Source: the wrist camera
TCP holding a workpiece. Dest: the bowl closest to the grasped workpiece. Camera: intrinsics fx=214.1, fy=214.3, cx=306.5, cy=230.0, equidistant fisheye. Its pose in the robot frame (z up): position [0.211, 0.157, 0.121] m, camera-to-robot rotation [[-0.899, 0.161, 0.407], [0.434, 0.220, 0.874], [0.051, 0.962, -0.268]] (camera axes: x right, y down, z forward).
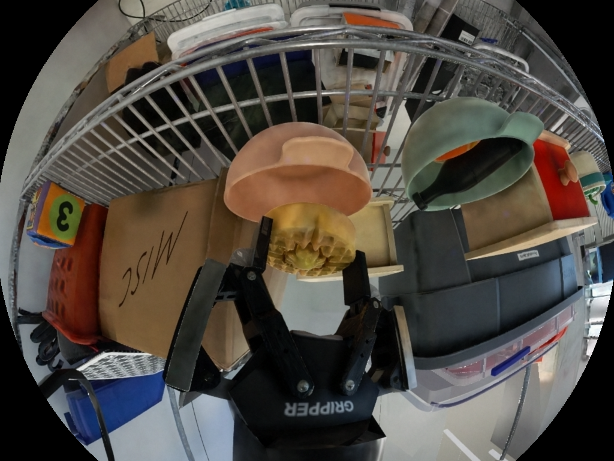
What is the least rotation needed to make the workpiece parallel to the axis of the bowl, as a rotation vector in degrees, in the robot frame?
[-21, 2, 0]
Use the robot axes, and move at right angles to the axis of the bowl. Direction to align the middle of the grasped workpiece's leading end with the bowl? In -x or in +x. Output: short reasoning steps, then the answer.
Move right ≈ -6.2 mm, along [-0.90, 0.44, 0.00]
Move away from the camera ≈ -0.8 mm, along [0.44, 0.90, 0.00]
x: -6.2 × -0.9 + -0.8 × 0.44 = 5.2 mm
Final answer: +x
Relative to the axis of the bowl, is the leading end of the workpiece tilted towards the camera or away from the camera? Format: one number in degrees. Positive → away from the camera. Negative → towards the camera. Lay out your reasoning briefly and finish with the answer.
If it were straight, the workpiece would be seen about 75° from end-on
It's seen about 55° from end-on
Its tail end leans 75 - 55 = 20° towards the camera, so its leading end points away from the camera
Final answer: 20
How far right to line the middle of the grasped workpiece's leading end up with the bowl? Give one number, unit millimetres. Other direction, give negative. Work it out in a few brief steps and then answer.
Leading end at (307, 232), bowl at (298, 204)
Gap along the axis ≈ 23.6 mm
Pushed straight in, it lands at (306, 204)
Its miss has a component of 7.6 px right
Scale that way ≈ 1.24 px/mm
Offset = 7.6 / 1.24 = 6.1 mm
Final answer: -6.1
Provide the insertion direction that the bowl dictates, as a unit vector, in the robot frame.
[0.00, 0.00, -1.00]
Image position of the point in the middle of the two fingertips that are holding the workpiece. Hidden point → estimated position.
(312, 235)
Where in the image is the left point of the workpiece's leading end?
(262, 229)
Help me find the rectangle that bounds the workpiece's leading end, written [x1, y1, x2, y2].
[261, 200, 354, 254]
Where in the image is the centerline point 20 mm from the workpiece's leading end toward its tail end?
(305, 254)
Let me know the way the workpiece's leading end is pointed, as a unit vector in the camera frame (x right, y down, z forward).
[0.08, -0.81, 0.58]
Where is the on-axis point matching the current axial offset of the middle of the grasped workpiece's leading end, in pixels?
(299, 232)
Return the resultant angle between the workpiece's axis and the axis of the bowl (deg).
21
